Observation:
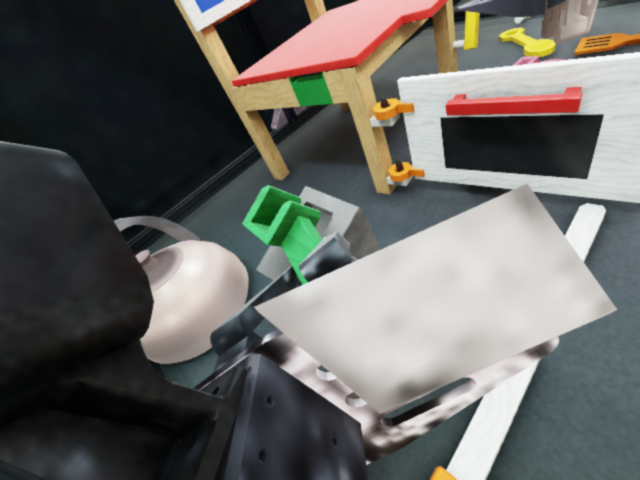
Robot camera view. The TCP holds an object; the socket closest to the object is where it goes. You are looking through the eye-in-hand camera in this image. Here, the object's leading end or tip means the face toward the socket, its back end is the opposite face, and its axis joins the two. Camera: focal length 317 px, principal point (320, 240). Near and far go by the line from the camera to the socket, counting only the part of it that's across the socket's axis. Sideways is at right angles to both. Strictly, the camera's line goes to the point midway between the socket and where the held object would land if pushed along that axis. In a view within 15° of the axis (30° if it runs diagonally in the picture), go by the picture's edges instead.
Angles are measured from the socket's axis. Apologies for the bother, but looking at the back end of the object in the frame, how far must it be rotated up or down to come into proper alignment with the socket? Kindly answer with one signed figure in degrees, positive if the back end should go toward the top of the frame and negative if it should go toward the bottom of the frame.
+13°
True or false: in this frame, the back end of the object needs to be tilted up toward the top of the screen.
True
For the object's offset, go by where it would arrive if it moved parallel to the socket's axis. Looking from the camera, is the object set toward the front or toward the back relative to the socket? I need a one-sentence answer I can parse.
It is set toward the front.
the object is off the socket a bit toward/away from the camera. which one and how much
toward, 3.3 mm
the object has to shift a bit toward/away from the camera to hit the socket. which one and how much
away, 3.3 mm
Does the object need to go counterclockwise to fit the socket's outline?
Yes
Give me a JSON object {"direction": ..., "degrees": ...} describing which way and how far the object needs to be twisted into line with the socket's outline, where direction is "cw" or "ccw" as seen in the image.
{"direction": "ccw", "degrees": 10}
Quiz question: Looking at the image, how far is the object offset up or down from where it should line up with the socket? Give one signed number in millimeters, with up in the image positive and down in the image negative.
-1.5 mm
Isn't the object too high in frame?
No
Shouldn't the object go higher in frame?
Yes
